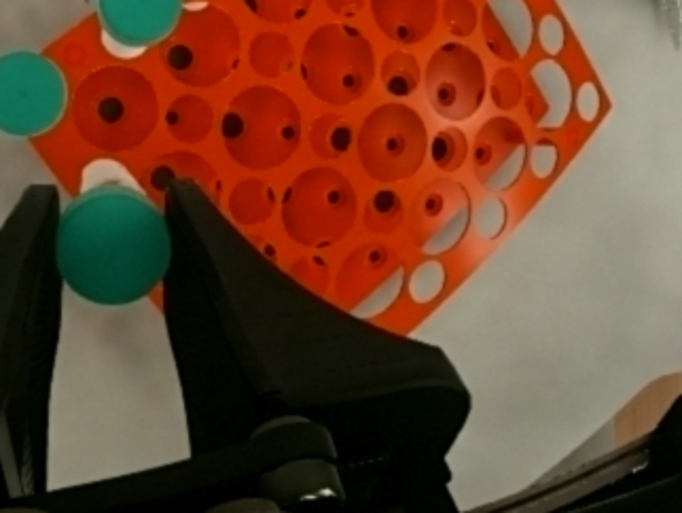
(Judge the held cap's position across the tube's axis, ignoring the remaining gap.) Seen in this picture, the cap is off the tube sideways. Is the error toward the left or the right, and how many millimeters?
Toward the left, 1.7 mm
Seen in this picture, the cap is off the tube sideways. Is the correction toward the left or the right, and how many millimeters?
Toward the right, 1.7 mm
